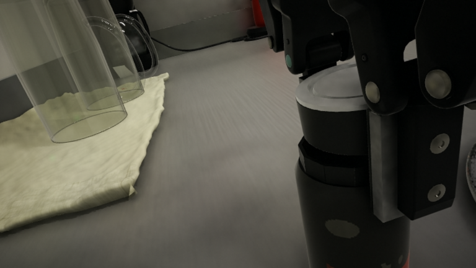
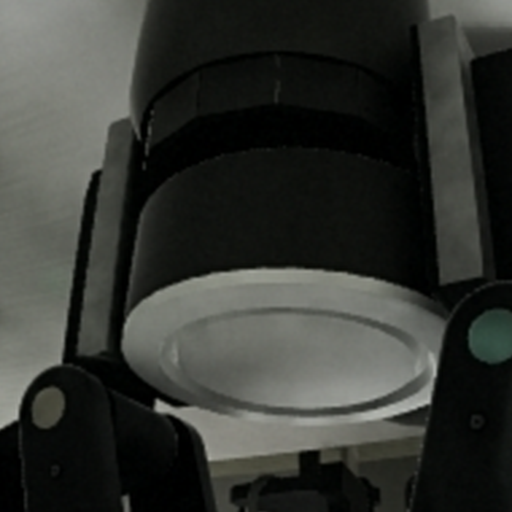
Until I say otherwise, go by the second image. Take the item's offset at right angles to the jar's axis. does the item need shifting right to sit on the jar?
no

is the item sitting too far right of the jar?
yes

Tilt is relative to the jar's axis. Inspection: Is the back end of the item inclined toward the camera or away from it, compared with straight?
The back end is inclined 3.6° toward the camera.

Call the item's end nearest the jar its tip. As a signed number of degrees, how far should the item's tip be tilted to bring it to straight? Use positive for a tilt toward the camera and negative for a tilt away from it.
+3.6°

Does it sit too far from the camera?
Yes.

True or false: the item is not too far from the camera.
False

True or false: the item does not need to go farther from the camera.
True

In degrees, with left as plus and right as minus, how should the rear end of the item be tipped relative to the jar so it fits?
-2.0°

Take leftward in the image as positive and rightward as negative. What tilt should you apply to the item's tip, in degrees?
2.0°
